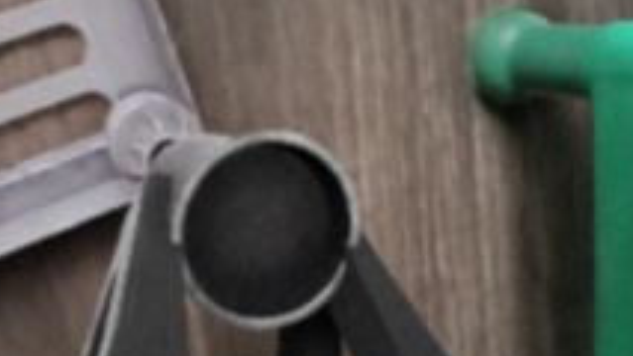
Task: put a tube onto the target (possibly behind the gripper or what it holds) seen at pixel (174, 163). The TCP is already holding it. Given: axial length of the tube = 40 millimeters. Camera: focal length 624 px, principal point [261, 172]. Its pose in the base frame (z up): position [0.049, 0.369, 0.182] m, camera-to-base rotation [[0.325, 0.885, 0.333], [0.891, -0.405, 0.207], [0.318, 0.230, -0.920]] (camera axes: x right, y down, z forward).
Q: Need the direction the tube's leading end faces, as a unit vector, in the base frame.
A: [0.10, -0.07, -0.99]

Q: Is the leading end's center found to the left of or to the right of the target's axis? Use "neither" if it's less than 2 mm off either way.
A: neither

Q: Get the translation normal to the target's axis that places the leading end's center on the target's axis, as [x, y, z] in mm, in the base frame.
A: [-0.2, -0.2, 0.0]

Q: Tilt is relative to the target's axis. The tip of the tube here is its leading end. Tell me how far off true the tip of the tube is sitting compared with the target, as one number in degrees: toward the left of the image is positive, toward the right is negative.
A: 2°

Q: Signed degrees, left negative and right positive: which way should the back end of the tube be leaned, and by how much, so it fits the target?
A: -2°

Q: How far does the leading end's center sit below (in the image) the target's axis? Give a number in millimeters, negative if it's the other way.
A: 0

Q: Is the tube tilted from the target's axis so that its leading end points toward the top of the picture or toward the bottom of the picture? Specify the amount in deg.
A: 7 degrees down

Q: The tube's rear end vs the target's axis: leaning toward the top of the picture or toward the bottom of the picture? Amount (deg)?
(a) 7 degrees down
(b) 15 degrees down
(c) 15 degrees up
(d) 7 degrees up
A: d

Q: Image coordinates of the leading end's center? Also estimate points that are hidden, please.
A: [199, 191]

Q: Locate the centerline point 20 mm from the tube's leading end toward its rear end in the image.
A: [228, 208]

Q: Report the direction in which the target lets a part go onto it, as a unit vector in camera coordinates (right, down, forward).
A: [-0.32, -0.23, 0.92]

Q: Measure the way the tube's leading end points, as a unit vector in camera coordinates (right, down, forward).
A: [-0.34, -0.11, 0.93]

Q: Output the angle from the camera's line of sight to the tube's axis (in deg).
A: 17

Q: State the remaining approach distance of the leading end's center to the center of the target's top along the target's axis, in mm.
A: 25 mm

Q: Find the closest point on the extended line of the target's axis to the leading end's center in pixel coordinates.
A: [197, 191]

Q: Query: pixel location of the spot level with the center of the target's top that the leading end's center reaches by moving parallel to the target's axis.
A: [175, 164]

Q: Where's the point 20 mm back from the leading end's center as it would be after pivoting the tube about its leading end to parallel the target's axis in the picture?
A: [226, 222]
